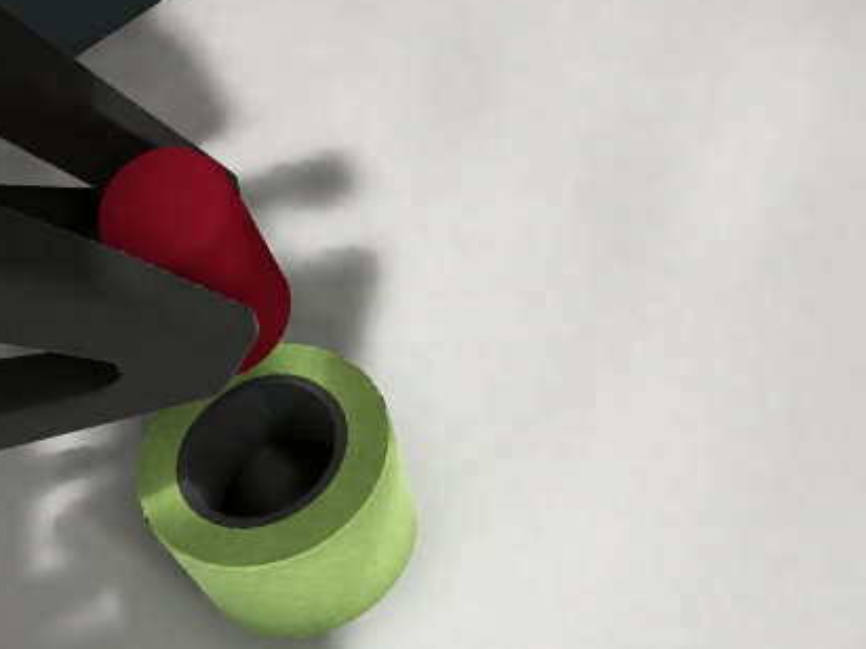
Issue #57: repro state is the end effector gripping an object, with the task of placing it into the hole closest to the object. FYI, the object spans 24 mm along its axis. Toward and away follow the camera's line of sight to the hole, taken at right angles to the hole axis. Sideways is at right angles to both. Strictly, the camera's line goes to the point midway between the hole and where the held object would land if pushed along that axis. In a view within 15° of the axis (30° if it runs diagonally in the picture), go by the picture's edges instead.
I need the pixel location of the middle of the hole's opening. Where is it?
(258, 447)
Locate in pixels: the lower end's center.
(226, 316)
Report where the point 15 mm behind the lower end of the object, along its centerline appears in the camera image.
(184, 256)
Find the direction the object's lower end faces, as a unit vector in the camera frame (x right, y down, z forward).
[0.25, 0.28, 0.93]
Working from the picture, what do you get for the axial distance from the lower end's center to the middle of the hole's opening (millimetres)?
14
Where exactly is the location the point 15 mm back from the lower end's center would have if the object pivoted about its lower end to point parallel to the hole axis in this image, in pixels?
(185, 230)
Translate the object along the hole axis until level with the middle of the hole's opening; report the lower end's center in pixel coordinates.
(258, 382)
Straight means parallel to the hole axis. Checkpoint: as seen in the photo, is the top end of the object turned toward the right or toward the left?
left
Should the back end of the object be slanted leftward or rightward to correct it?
It should be slanted rightward.
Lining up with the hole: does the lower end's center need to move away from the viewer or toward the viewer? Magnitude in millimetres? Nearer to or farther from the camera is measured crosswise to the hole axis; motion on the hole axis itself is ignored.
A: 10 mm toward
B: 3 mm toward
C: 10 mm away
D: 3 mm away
A
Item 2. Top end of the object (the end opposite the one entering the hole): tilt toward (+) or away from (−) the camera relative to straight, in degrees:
13°
